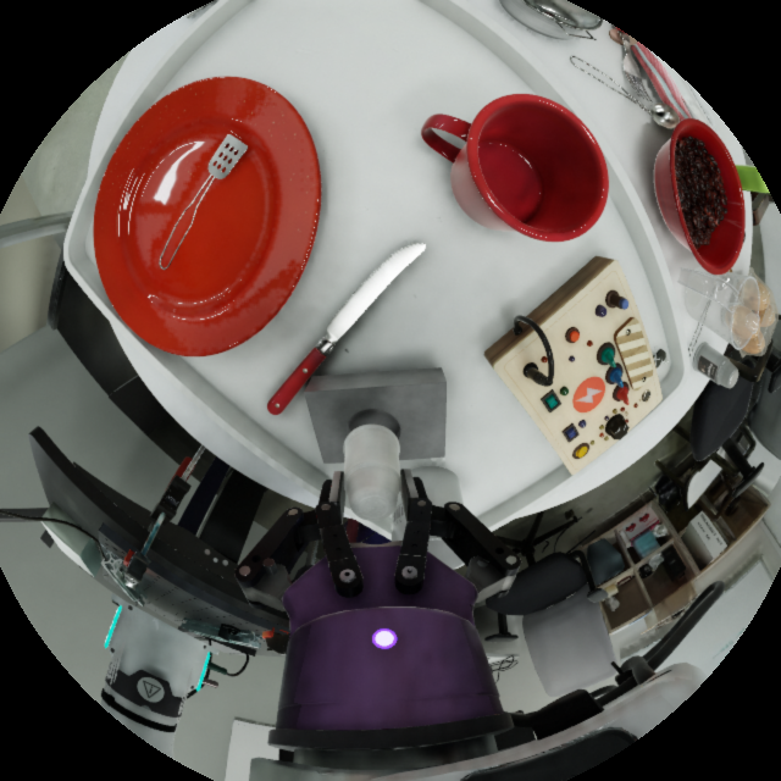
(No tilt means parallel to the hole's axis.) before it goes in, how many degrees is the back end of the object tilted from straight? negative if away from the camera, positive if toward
+9°
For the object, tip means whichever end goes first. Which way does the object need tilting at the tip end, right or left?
Right
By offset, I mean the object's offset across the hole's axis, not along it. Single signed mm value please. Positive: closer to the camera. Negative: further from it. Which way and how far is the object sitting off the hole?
3.4
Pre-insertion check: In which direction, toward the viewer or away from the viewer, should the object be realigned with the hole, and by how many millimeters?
Away from the viewer, 3.4 mm
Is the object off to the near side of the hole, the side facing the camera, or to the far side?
near
